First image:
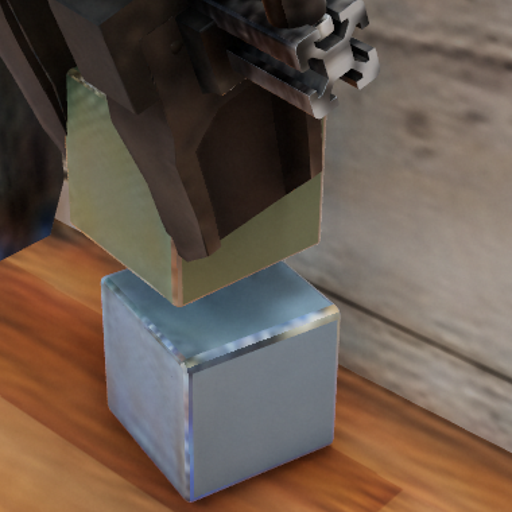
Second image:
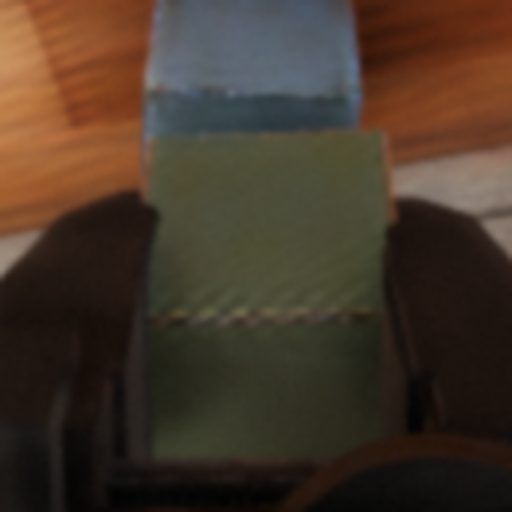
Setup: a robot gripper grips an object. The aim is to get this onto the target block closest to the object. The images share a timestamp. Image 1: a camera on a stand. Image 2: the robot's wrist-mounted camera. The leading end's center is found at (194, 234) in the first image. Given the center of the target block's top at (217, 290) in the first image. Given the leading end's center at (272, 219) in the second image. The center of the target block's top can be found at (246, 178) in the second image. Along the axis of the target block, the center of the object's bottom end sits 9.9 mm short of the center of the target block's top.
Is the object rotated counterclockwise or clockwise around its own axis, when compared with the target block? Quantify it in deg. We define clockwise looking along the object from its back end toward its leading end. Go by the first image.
counterclockwise, 7°
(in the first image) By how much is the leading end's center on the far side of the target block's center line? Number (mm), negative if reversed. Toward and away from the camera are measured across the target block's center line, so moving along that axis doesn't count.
2
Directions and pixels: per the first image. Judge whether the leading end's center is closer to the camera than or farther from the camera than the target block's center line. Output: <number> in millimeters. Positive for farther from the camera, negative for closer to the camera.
2
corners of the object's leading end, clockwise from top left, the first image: (68, 225), (210, 169), (324, 243), (176, 310)
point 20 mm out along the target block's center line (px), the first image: (217, 186)
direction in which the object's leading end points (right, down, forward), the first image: [0.04, 0.83, 0.55]
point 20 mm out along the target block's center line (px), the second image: (242, 290)
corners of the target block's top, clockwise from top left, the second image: (141, 86), (363, 98), (343, 263), (138, 252)
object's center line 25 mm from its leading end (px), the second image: (269, 380)
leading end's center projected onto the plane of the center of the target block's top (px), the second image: (272, 167)
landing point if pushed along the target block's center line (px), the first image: (195, 284)
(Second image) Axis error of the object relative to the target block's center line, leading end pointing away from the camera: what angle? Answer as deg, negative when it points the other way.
0
